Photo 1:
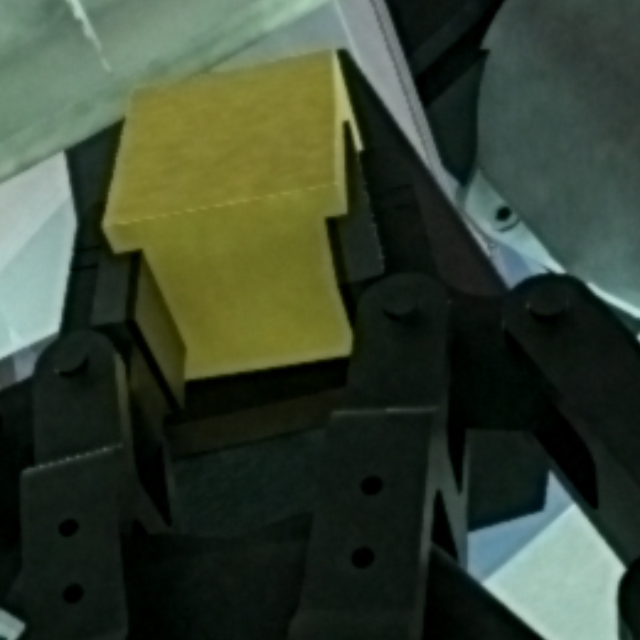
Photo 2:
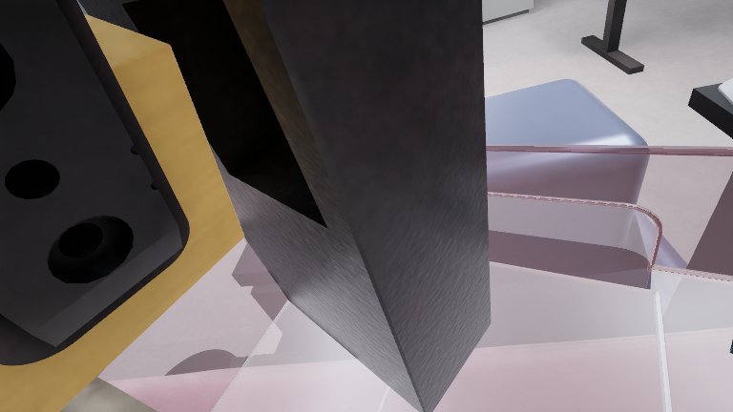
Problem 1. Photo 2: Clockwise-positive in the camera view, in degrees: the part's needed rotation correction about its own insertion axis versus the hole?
-17°
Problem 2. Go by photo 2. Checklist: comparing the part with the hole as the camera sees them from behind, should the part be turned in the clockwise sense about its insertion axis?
No
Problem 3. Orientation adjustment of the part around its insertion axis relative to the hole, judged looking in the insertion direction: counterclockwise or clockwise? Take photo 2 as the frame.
counterclockwise
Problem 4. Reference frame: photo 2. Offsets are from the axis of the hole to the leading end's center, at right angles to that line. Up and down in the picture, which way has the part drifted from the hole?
Up
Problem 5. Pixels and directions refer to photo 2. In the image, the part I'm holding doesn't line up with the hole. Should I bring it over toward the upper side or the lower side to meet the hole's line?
lower
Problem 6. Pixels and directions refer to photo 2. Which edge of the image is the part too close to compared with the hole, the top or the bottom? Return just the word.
top
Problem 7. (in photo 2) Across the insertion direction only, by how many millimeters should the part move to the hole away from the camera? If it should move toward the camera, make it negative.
-5.7 mm
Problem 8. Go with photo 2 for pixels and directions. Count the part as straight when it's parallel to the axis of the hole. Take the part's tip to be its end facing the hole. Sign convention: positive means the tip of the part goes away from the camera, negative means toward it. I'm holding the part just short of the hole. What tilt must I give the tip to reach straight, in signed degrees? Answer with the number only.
-12
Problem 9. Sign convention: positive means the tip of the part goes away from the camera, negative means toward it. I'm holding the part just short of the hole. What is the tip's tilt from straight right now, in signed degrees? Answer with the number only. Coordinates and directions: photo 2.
12
